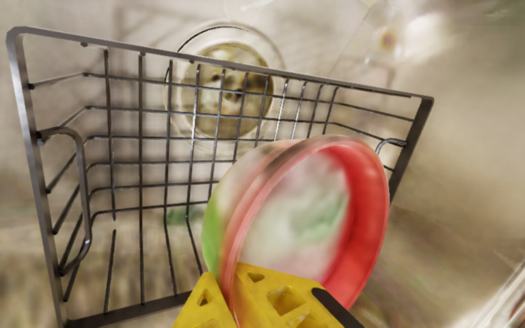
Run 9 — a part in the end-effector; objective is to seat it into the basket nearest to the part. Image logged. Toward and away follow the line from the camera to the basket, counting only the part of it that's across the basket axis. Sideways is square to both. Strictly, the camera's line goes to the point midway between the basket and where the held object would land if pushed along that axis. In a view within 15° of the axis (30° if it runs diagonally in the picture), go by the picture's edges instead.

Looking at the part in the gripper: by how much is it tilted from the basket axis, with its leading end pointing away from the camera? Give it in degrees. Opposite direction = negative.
2.8
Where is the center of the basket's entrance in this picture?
[273, 191]
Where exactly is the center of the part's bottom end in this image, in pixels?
[276, 217]
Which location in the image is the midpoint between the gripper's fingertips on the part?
[216, 272]
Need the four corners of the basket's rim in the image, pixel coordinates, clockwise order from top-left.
[19, 29], [423, 97], [361, 247], [67, 322]
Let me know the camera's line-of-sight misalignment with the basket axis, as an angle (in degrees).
43.1°
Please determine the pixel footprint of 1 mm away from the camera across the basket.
1.0
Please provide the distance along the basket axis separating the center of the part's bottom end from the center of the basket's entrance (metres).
0.026 m
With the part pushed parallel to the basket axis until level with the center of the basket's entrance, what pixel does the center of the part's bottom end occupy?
[258, 196]
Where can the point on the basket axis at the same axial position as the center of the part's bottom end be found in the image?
[292, 211]
